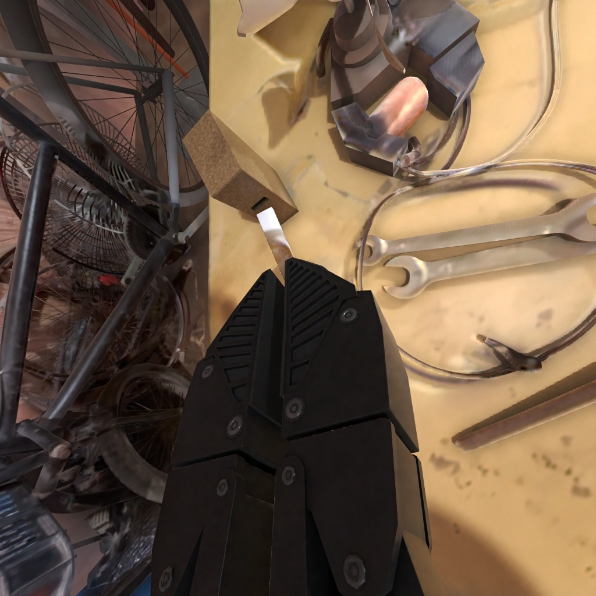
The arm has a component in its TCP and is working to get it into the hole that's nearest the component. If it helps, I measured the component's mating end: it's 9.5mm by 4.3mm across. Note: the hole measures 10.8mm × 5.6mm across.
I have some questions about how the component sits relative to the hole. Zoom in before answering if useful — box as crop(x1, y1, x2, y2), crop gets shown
crop(240, 170, 340, 270)
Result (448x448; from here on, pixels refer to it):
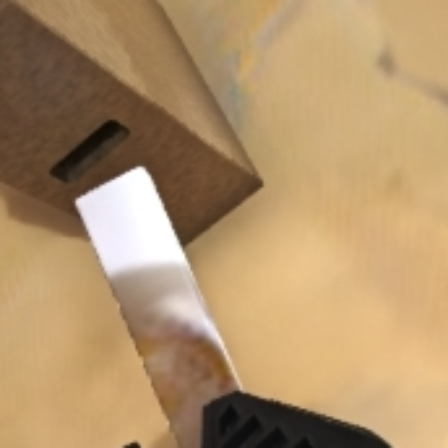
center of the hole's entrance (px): (90, 152)
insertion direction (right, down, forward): [-0.47, -0.87, 0.15]
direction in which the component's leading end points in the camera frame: [-0.39, -0.91, 0.13]
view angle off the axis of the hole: 59°
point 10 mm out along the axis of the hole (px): (126, 218)
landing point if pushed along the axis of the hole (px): (86, 142)
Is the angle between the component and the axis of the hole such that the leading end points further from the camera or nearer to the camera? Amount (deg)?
0°
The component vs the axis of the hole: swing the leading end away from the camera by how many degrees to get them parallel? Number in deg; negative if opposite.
0
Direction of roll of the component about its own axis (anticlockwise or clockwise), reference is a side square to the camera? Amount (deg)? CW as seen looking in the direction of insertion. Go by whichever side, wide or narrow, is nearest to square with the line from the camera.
8° anticlockwise
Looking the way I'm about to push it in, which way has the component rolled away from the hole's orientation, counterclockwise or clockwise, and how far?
Clockwise, 13°.
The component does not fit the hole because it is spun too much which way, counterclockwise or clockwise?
clockwise
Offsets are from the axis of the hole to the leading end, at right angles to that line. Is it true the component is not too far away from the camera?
Yes
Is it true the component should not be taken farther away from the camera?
No
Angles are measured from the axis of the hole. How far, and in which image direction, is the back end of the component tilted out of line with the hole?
5° to the left
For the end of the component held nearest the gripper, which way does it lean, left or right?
left
